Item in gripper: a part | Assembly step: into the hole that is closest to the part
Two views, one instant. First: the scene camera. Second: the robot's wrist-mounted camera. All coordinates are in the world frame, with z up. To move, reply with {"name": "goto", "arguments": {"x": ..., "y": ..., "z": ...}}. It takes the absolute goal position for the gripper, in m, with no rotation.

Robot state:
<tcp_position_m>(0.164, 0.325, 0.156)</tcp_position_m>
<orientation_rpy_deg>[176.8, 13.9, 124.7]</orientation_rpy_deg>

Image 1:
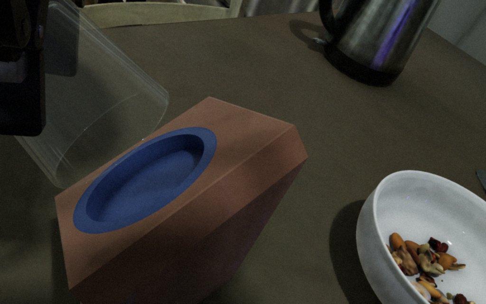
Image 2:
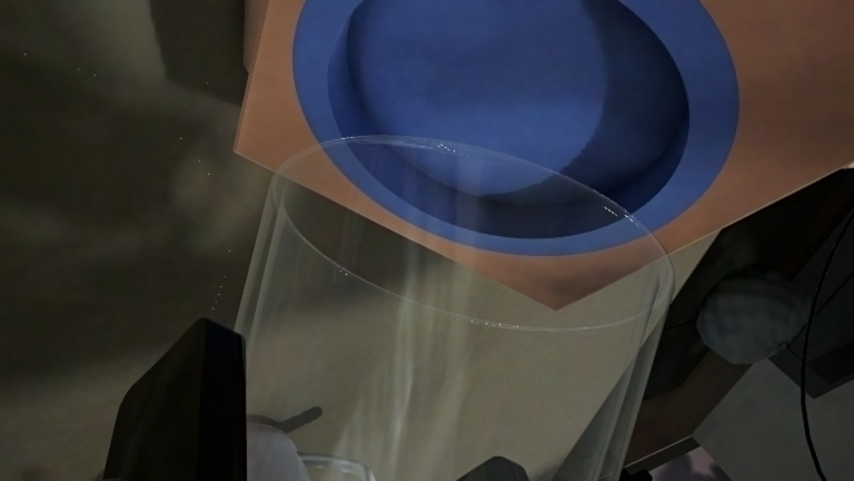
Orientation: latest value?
[176.8, 13.9, 124.7]
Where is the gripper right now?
(0.164, 0.325, 0.156)
